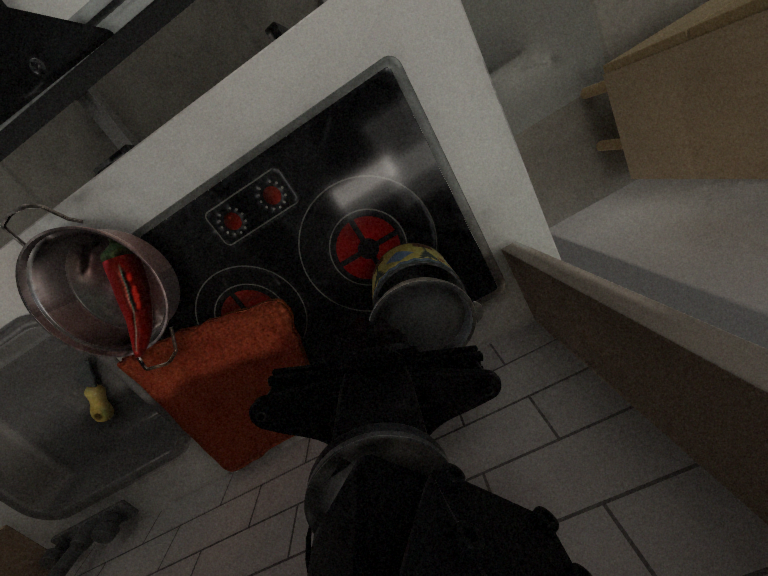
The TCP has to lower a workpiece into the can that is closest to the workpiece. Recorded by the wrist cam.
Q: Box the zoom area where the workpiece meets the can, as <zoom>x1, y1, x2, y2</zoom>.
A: <zoom>350, 240, 520, 410</zoom>
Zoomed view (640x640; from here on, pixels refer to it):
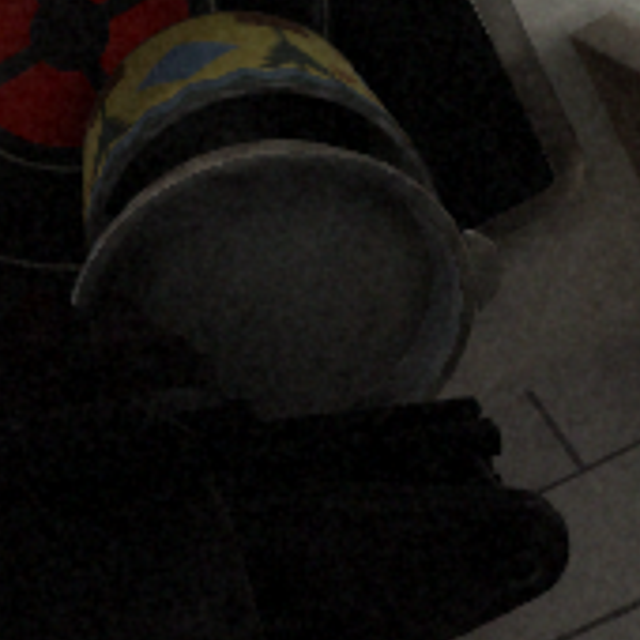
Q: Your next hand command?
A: Swing the workpiece's rear end 9° toward the viewer, pivoting on its leading end. Shift the workpiece 2.6 mm to the right. Then guide it straight in.
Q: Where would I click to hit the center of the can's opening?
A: [266, 255]
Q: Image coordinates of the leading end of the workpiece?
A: [263, 294]
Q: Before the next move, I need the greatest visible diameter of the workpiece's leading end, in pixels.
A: 354 px
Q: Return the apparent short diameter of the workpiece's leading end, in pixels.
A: 283 px
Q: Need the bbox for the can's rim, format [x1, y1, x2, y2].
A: [98, 94, 433, 400]
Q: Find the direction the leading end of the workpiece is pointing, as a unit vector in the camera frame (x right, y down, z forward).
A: [-0.07, -0.50, 0.86]
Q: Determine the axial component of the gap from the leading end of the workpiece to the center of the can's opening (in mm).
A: 12.7 mm
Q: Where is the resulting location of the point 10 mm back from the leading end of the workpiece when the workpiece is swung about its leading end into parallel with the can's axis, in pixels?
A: [272, 323]
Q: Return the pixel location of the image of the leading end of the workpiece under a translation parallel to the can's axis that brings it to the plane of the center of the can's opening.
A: [252, 261]
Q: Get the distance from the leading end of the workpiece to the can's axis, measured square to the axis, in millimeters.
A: 2.6 mm
